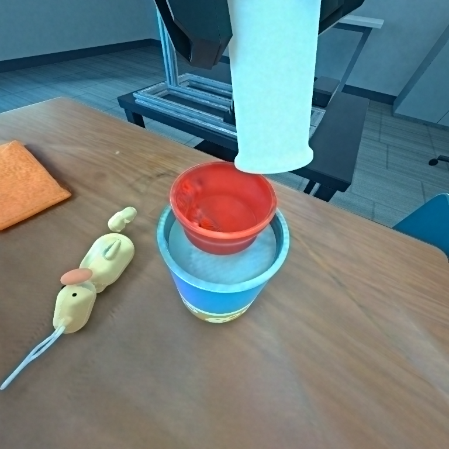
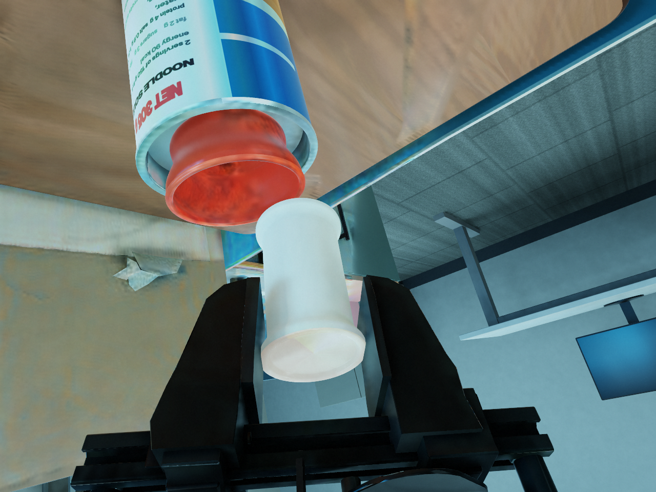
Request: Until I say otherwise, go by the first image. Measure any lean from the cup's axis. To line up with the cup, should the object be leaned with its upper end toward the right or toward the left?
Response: Its upper end should be leaned toward the right.
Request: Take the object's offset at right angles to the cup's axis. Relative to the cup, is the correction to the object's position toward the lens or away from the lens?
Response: Toward the lens
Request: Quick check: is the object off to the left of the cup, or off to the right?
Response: It's off to the right.
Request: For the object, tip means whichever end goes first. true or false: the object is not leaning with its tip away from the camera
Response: true
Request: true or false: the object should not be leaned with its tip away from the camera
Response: false
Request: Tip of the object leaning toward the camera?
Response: Yes
